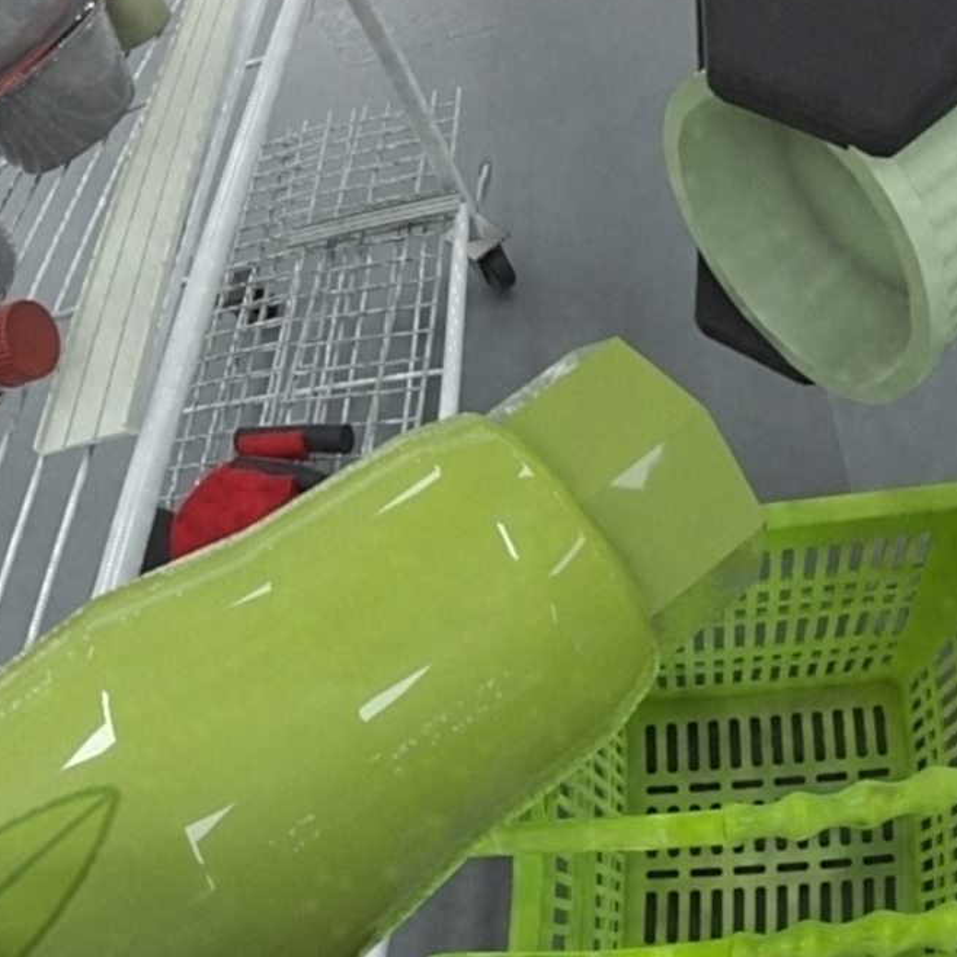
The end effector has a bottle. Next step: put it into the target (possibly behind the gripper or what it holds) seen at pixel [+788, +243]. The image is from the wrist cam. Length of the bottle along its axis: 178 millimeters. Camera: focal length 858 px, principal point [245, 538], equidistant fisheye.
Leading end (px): [668, 460]
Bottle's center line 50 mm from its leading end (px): [215, 789]
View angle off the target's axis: 59°
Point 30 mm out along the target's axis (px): [522, 437]
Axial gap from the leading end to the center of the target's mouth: 18.6 mm
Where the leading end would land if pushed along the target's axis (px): [810, 351]
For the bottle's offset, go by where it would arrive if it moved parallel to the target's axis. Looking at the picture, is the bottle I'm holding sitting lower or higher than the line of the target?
lower
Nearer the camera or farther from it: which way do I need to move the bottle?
Nearer the camera.
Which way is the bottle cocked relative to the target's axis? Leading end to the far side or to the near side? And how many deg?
Far side, 5°
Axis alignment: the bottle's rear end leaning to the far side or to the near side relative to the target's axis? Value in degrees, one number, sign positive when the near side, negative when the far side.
+5
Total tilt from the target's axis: 5°
